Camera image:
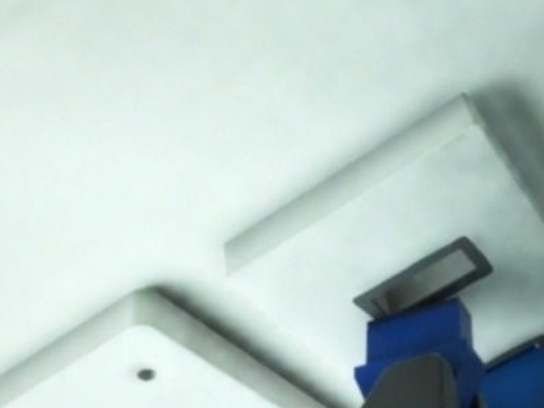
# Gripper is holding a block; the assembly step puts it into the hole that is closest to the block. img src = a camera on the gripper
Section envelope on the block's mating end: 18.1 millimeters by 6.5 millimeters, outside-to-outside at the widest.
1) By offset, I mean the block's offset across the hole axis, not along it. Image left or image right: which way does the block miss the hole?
Image left

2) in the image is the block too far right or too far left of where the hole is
too far left

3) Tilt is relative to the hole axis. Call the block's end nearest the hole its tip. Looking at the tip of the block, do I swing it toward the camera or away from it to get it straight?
Away

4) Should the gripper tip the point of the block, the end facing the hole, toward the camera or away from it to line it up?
Away from it

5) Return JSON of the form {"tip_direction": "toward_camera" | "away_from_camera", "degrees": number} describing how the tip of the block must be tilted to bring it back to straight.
{"tip_direction": "away_from_camera", "degrees": 3}

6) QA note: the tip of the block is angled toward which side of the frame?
Right

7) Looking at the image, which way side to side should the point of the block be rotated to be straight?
Left

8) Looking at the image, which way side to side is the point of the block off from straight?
Right

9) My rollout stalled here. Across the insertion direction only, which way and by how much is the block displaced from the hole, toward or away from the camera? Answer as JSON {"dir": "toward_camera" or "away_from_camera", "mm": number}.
{"dir": "away_from_camera", "mm": 5}

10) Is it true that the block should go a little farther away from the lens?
No

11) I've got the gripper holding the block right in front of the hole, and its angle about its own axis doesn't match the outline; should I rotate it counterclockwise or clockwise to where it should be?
Rotate it 6° counterclockwise.

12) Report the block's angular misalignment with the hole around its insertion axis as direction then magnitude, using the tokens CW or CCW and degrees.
CW 6
